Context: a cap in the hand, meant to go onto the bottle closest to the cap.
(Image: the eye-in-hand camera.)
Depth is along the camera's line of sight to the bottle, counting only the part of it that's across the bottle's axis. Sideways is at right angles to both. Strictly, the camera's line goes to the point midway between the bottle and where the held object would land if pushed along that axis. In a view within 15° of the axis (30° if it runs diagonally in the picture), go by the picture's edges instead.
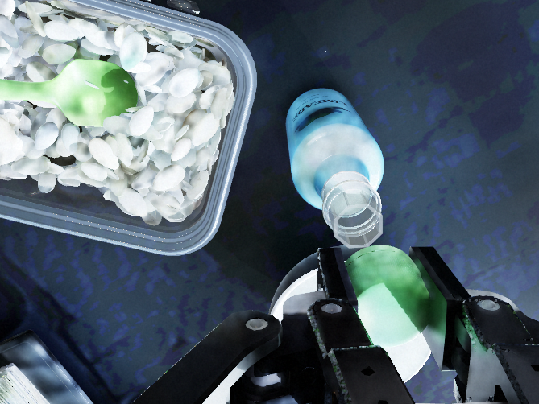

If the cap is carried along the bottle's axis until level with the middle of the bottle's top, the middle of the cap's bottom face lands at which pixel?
[355, 218]
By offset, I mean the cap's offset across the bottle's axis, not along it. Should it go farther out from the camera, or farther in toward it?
Farther out from the camera, 4 mm.
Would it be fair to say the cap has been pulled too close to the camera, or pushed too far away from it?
pulled
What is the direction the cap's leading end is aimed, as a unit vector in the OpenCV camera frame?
[-0.01, -0.40, 0.91]
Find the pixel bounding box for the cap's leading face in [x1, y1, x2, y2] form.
[338, 244, 416, 310]
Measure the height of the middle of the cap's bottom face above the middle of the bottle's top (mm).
44 mm
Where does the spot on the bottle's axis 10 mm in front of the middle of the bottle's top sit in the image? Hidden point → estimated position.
[362, 238]
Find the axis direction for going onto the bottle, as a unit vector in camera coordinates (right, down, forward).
[-0.02, -0.39, 0.92]
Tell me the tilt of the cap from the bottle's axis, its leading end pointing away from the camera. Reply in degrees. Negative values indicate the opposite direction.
-0.9
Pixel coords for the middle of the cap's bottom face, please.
[377, 278]
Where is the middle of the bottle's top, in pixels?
[358, 226]
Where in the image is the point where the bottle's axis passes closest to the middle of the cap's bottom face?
[380, 287]
